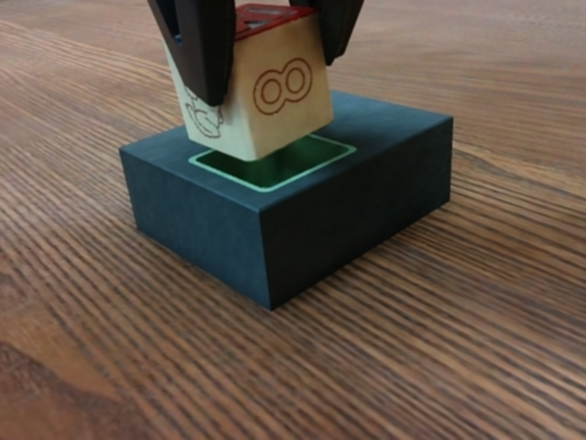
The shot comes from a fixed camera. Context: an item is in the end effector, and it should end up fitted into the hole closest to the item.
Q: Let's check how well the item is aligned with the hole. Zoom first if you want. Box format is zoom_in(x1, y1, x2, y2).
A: zoom_in(140, 0, 480, 340)
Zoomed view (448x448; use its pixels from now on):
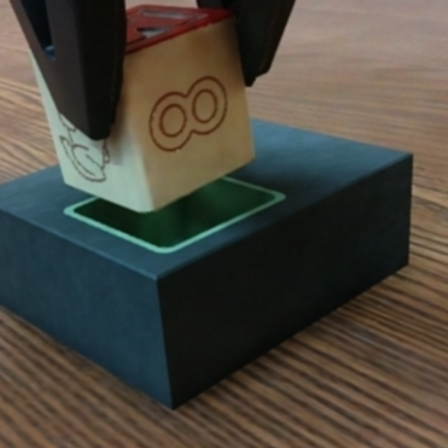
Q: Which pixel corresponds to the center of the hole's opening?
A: (173, 203)
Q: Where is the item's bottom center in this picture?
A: (159, 172)
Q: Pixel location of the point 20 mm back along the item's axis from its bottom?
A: (139, 79)
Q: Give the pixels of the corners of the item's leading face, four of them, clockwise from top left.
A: (61, 185), (168, 135), (260, 159), (147, 217)
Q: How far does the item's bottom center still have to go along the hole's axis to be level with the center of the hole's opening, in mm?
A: 7.1 mm
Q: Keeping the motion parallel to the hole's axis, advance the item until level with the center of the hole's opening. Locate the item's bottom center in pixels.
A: (162, 203)
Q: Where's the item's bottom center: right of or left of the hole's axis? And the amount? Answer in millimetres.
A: 2.3 mm left
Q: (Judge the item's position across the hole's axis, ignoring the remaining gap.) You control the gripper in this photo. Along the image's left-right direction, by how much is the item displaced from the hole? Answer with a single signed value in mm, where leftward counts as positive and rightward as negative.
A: +2.3 mm
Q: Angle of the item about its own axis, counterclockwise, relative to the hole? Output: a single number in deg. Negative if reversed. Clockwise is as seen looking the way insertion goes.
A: -2
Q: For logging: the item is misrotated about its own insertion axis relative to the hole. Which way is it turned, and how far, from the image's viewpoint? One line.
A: clockwise 2 degrees
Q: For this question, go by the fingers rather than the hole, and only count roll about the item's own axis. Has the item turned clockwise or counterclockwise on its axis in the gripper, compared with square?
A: Counterclockwise
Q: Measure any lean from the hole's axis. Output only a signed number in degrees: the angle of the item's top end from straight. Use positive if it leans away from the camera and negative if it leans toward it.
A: -2
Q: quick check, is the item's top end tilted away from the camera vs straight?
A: no
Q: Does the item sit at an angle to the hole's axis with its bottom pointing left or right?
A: Right
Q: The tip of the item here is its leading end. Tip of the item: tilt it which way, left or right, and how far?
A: 5° to the left
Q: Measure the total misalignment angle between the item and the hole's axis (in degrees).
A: 5
